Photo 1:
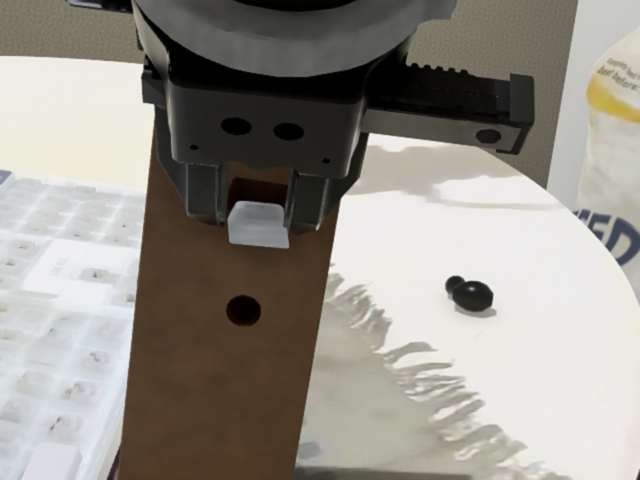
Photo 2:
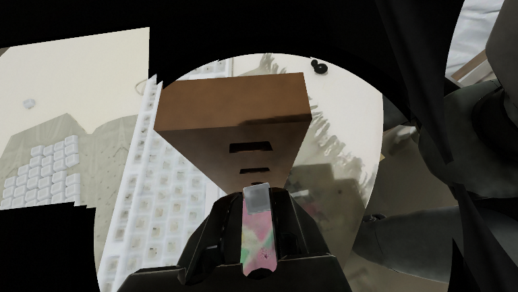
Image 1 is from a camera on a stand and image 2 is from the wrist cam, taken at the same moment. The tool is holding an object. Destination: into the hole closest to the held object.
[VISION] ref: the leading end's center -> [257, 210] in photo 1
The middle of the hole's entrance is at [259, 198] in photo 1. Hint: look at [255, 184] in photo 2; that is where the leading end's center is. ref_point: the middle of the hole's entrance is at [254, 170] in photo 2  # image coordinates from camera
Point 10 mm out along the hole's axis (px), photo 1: [256, 210]
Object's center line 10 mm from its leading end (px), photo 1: [259, 225]
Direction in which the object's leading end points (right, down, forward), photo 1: [-0.11, -0.45, 0.89]
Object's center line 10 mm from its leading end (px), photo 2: [259, 201]
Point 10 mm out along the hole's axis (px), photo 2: [255, 187]
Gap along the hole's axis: 8.3 mm
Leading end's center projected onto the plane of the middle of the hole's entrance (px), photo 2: [255, 170]
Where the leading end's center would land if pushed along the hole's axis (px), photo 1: [259, 200]
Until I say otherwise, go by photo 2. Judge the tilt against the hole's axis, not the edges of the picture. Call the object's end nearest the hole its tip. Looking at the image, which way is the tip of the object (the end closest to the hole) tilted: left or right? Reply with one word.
left
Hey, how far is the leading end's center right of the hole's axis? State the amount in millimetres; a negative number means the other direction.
+0.1
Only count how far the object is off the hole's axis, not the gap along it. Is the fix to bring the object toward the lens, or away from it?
Toward the lens, 0.6 mm.
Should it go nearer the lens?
Yes
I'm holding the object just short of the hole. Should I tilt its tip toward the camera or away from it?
Away from the camera.
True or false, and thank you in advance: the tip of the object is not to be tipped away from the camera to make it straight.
False
